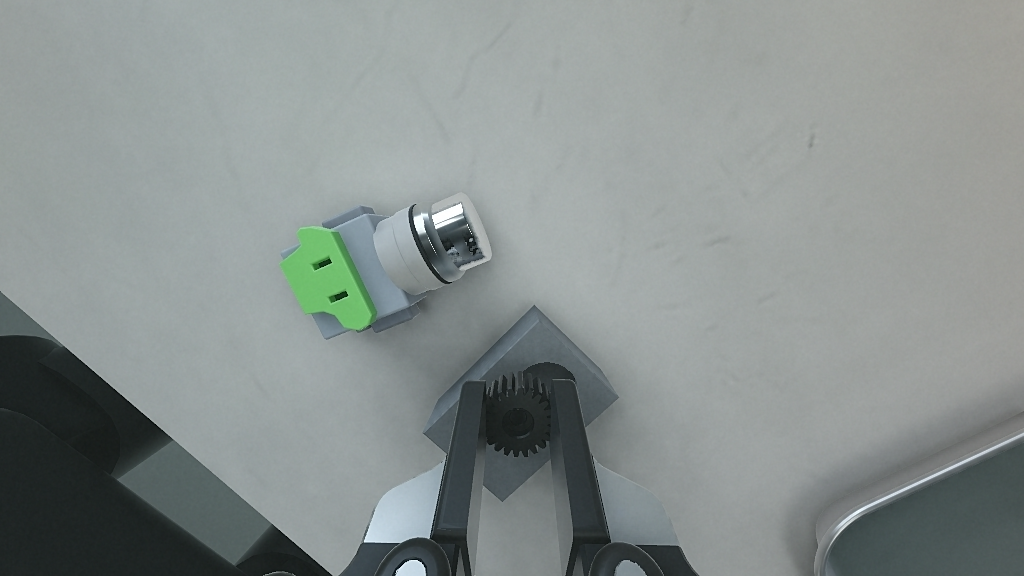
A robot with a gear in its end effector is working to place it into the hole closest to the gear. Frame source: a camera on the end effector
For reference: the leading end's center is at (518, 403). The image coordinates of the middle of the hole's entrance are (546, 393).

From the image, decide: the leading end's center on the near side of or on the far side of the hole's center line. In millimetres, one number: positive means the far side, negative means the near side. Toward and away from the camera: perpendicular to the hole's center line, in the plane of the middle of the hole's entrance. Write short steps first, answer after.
Leading end at (518, 403), hole at (546, 393)
Gap along the axis ≈ 11.9 mm
Pushed straight in, it lands at (517, 385)
Its miss has a component of 10.1 px to the near side
Scale that way ≈ 2.61 px/mm
Offset = 10.1 / 2.61 = 3.9 mm
So: -3.9
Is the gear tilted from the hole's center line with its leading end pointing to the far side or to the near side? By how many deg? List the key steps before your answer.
If it were straight, the gear would be seen about 29° from end-on
It's seen about 27° from end-on
Its rear end leans 29 - 27 = 2° to the near side, so its leading end points to the far side
So: 2° to the far side
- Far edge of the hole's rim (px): (549, 422)
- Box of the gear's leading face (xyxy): [484, 370, 551, 434]
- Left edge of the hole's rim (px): (513, 396)
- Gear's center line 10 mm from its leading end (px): (518, 419)
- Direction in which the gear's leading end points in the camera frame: [0.02, -0.11, 0.99]
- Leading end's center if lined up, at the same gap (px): (549, 411)
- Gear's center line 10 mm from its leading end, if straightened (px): (518, 421)
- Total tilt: 2°
